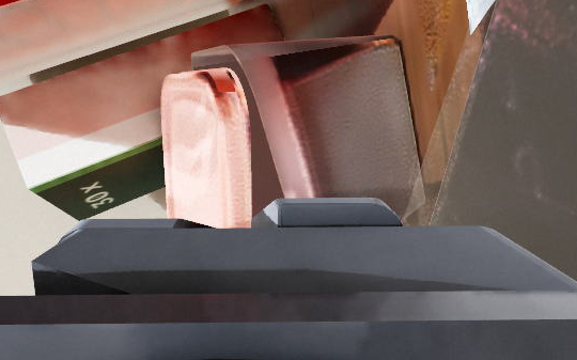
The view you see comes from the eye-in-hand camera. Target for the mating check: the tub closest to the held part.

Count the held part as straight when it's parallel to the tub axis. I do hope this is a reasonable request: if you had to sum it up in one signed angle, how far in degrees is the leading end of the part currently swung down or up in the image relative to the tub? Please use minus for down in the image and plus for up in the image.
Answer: -16°
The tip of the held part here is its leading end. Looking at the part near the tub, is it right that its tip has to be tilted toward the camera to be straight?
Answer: Yes
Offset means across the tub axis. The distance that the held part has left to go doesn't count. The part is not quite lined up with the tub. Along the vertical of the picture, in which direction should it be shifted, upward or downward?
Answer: Upward
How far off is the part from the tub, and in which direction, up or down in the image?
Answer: 7.1 mm down
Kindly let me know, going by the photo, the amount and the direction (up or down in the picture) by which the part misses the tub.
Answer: Down, 7.1 mm
